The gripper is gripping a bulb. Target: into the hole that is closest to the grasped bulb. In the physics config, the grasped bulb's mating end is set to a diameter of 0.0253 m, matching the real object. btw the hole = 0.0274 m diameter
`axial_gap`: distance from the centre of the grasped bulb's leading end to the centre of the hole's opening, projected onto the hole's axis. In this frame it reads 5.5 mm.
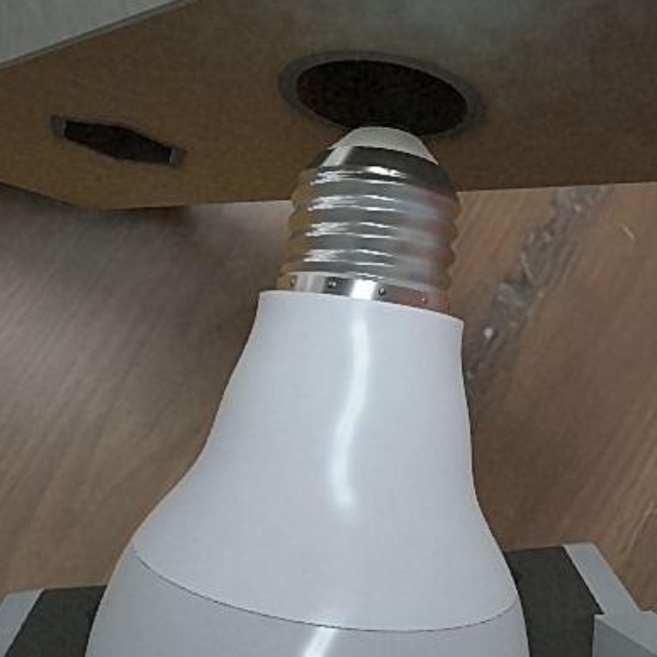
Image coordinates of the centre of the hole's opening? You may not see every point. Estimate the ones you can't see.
(380, 102)
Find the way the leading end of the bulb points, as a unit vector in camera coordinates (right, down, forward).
[0.14, -0.99, 0.08]
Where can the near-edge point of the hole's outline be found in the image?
(386, 62)
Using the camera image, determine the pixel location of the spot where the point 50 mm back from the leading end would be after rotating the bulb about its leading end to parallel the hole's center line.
(336, 461)
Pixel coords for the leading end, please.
(387, 128)
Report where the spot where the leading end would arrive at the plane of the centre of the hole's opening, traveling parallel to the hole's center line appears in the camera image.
(392, 93)
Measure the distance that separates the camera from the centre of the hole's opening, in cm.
10.7 cm
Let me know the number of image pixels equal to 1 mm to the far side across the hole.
2.6
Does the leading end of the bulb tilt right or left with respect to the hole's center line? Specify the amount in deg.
left, 0.4°
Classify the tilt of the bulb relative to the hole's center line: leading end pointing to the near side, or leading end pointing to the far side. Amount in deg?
far side, 0.3°
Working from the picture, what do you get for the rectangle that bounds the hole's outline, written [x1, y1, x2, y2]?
[294, 59, 468, 136]
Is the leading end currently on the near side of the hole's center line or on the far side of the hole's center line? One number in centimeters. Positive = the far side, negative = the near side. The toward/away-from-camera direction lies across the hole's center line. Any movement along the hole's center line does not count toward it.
-0.40
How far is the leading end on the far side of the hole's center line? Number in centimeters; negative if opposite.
-0.40
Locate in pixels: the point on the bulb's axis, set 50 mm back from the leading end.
(339, 462)
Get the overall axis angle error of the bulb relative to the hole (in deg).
0.5°
